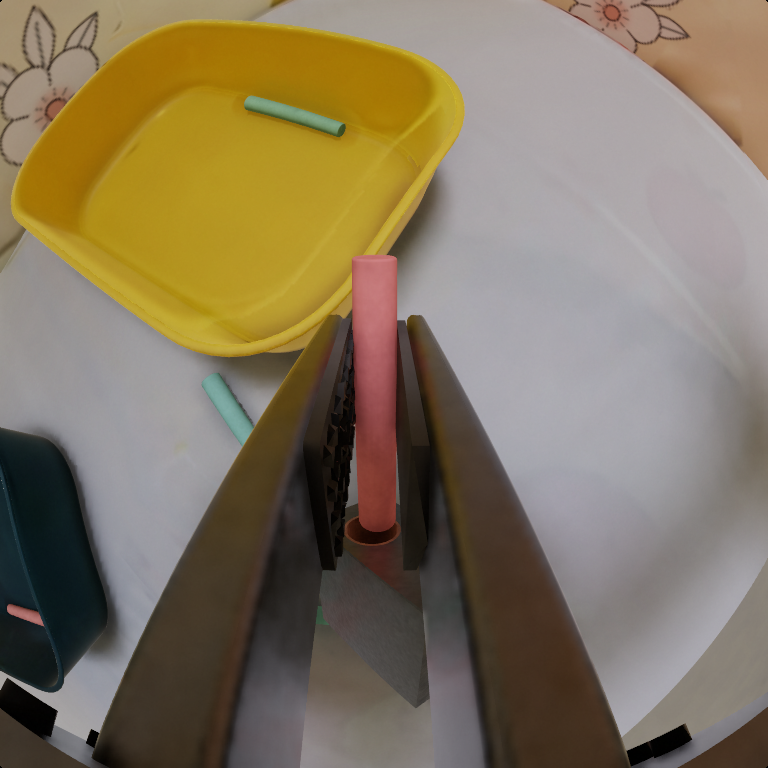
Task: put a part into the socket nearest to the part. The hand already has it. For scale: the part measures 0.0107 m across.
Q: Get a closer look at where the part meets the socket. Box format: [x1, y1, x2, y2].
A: [290, 390, 480, 580]
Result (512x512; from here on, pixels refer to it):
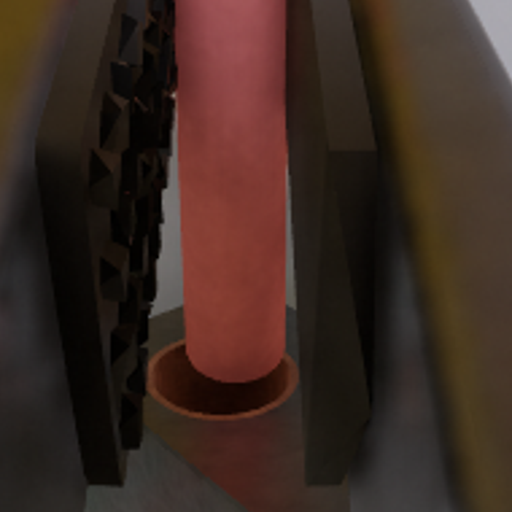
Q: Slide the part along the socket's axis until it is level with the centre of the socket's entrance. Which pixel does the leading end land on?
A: [235, 370]
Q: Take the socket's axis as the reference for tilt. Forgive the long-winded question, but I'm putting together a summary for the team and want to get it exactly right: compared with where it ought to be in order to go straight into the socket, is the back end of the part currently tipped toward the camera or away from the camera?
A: Toward
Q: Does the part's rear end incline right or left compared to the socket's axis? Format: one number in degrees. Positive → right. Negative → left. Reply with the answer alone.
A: 0
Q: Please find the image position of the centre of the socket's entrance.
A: [221, 374]
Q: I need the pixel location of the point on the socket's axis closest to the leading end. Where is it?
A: [221, 352]
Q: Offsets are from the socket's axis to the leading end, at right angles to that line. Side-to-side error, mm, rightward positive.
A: 1.6 mm
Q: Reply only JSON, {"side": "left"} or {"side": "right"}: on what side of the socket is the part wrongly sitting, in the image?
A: {"side": "right"}
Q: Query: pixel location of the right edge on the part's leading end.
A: [284, 347]
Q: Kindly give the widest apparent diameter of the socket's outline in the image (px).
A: 139 px
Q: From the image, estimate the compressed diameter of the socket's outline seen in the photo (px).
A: 77 px
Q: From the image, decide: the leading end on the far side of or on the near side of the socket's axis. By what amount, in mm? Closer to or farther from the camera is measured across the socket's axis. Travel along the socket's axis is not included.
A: far side, 0.8 mm
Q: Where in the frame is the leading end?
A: [235, 348]
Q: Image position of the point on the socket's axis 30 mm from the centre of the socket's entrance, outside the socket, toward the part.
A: [218, 121]
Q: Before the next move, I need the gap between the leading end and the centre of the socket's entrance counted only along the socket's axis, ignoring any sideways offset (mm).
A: 2.9 mm
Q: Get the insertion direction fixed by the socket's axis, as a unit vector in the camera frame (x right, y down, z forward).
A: [0.00, 0.98, 0.22]
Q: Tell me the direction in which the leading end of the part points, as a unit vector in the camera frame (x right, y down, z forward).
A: [0.00, 0.90, 0.44]
